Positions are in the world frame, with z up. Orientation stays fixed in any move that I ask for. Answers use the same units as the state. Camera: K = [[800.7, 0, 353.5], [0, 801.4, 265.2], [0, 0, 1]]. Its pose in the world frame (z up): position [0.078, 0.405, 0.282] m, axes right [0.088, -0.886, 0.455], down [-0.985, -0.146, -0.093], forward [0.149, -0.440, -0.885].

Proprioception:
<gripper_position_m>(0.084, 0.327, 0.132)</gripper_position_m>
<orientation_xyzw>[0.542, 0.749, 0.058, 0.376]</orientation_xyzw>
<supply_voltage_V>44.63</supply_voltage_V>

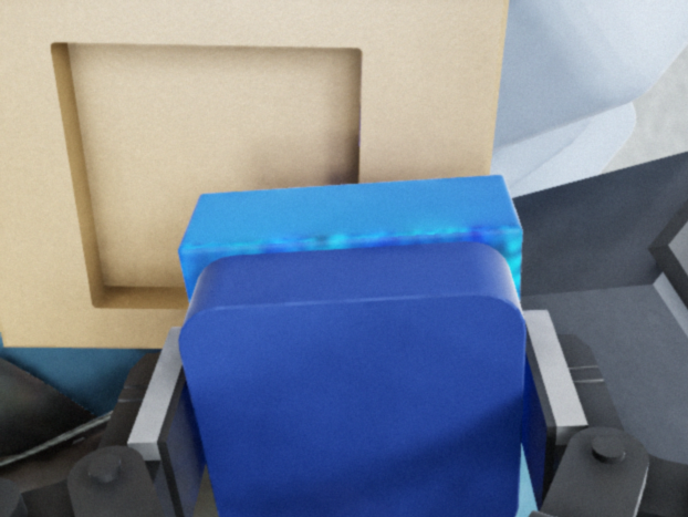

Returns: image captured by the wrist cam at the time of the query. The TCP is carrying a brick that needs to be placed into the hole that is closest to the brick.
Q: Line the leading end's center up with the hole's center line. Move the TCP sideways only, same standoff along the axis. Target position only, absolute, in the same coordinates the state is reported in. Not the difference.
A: (0.096, 0.364, 0.127)
